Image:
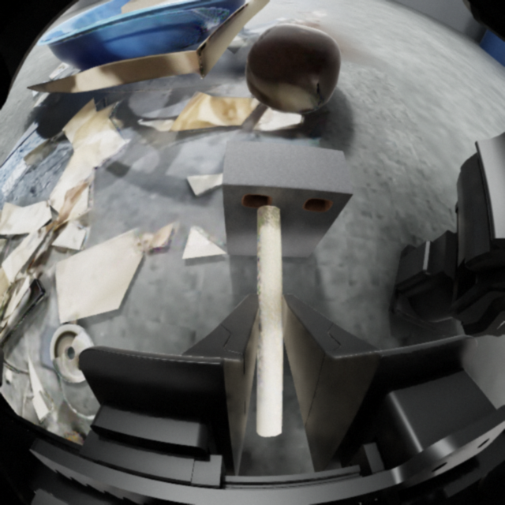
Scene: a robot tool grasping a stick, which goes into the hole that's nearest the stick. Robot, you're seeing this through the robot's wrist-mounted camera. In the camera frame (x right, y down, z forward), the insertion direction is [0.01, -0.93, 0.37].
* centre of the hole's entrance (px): (256, 201)
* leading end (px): (268, 208)
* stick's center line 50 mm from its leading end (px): (269, 309)
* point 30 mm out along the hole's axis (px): (256, 256)
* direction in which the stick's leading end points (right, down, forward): [0.00, -0.96, 0.28]
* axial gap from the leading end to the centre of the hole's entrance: 3.2 mm
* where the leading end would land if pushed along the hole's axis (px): (268, 203)

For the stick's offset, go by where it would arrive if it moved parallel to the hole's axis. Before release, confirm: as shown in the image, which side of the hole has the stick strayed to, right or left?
Right

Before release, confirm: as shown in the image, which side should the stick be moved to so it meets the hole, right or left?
Left

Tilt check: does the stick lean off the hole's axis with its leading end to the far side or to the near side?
near side

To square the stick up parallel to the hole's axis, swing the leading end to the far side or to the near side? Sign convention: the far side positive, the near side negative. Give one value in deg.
6

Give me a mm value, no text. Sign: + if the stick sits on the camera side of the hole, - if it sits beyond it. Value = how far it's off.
-1.8
